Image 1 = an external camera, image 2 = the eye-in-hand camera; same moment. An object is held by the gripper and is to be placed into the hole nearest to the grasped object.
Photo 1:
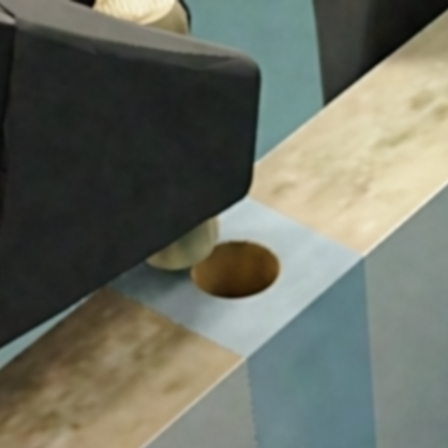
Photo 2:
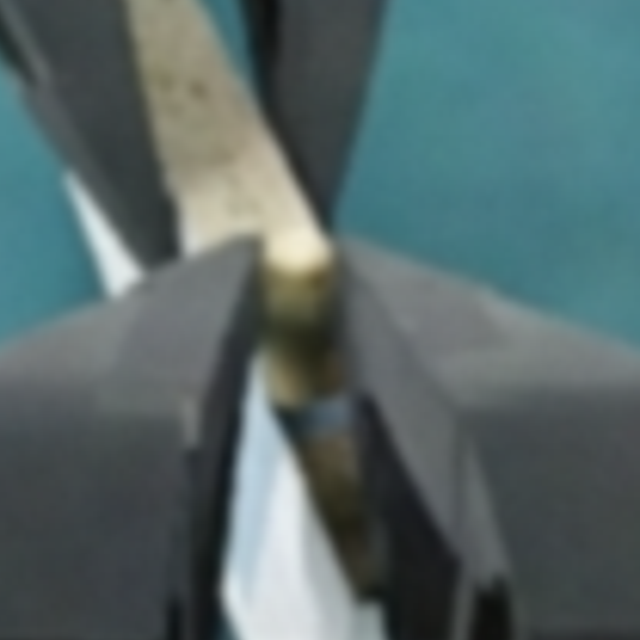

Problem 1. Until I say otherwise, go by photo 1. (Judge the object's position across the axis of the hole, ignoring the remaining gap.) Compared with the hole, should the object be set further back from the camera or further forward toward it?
Further forward
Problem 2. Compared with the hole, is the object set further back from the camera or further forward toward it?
Further back
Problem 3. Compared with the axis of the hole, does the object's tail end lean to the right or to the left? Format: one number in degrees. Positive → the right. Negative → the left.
-3
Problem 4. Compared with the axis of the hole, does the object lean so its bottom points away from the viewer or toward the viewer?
toward
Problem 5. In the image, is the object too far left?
Yes
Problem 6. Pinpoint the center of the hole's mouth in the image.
(236, 269)
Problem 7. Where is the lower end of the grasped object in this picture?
(177, 247)
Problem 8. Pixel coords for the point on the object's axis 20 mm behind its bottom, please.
(143, 54)
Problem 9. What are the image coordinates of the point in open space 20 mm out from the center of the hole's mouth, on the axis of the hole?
(219, 85)
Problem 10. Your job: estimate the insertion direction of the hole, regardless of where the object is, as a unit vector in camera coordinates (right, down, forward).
[-0.05, 0.69, 0.73]
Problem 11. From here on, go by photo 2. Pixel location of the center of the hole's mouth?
(321, 373)
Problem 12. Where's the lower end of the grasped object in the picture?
(292, 387)
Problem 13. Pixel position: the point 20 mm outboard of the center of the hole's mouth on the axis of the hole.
(342, 265)
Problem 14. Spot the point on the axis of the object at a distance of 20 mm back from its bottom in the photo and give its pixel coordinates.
(297, 280)
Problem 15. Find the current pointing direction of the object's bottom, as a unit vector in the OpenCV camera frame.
[0.04, 0.64, 0.77]
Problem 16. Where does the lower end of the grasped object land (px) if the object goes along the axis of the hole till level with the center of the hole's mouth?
(291, 395)
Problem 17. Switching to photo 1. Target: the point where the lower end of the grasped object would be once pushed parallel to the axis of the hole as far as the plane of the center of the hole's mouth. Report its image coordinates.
(179, 260)
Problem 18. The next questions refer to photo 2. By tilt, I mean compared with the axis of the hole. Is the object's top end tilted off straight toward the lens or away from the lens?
Toward the lens, 2 degrees.
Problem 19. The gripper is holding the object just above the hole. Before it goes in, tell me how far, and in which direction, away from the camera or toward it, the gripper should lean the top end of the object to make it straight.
2 degrees, away from the camera
